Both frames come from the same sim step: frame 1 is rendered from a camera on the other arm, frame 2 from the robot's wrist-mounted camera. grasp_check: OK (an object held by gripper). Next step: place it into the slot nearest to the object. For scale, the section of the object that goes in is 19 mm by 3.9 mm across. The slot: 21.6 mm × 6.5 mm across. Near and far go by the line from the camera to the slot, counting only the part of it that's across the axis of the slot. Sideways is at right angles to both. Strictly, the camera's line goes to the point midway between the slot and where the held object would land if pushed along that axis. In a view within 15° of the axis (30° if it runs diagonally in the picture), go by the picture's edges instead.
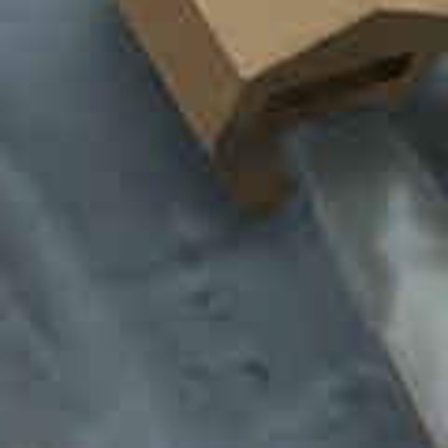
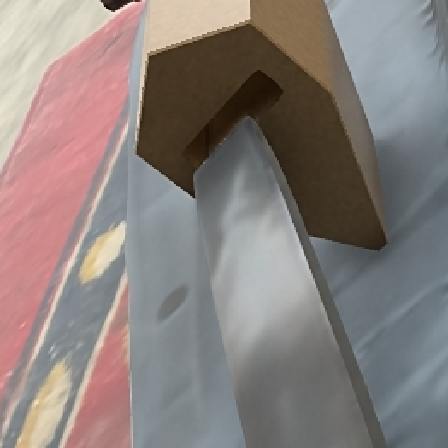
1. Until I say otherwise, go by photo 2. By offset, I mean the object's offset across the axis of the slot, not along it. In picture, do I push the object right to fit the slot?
Yes
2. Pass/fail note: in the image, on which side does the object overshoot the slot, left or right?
Left
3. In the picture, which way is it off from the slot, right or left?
left
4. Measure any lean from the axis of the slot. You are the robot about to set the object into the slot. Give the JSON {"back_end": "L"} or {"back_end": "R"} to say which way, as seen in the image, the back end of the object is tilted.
{"back_end": "R"}
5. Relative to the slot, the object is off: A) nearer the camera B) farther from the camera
B
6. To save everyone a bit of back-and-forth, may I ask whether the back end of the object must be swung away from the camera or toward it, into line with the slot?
Toward
